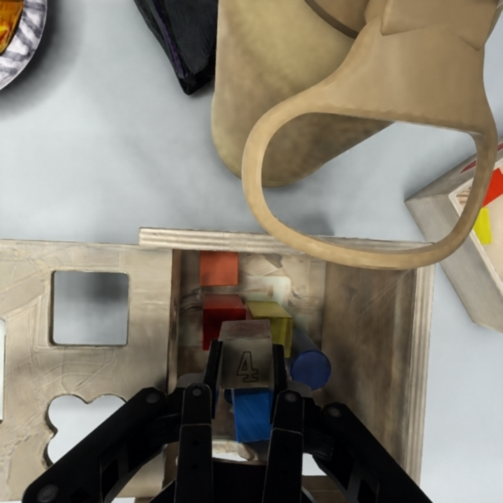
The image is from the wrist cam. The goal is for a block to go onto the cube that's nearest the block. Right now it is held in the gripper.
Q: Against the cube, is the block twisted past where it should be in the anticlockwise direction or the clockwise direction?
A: anticlockwise
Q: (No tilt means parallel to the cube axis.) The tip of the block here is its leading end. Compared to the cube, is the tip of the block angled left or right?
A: Right.
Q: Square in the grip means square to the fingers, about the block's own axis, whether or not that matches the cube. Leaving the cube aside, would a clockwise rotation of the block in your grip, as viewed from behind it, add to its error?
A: No
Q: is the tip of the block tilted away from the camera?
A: no
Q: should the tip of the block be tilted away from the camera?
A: yes
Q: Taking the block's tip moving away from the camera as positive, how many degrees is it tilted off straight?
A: -5°
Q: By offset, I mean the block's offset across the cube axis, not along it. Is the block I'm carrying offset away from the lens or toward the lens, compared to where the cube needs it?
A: It's offset away from the lens.
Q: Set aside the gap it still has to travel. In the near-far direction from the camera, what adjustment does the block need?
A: Move it nearer the camera.
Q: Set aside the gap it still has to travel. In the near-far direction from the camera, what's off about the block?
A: It's too far from the camera.
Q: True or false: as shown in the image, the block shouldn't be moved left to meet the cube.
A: False
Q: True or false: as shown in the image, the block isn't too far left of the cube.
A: True
